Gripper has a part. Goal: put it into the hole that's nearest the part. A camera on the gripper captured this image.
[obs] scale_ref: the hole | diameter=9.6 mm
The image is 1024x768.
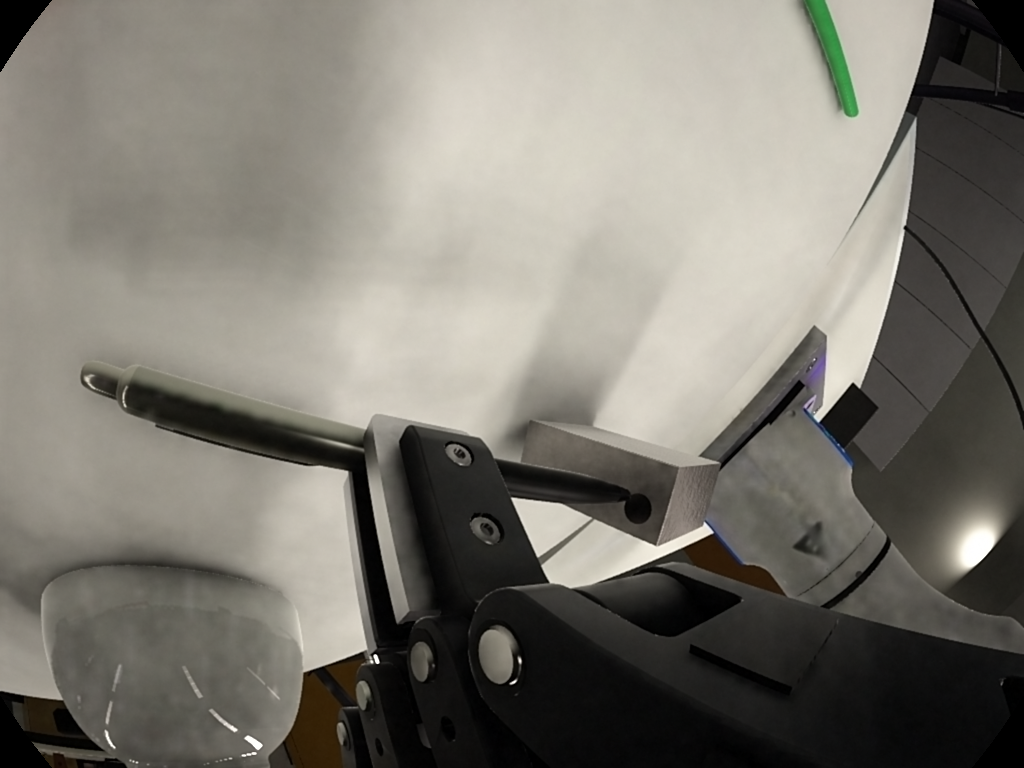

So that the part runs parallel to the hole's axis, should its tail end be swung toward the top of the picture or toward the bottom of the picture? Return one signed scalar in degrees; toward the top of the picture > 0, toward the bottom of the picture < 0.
-10
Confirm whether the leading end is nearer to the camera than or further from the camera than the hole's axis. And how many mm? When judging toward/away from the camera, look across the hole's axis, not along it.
1.6 mm further
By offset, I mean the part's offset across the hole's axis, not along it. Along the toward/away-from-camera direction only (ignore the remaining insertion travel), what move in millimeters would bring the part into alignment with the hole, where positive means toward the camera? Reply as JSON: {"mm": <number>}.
{"mm": 1.6}
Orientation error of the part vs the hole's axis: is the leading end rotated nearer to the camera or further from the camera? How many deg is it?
6 degrees nearer
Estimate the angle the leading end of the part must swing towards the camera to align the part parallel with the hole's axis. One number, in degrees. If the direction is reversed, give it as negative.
-6
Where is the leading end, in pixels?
(626, 495)
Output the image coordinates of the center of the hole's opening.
(637, 508)
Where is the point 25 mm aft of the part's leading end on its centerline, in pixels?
(567, 487)
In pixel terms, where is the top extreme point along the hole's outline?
(635, 493)
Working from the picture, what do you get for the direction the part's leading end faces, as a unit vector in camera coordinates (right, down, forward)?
[0.80, 0.26, 0.54]
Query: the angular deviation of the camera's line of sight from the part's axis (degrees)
38
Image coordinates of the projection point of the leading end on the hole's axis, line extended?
(633, 509)
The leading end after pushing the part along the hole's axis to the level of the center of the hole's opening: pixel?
(630, 494)
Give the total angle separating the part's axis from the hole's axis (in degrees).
12
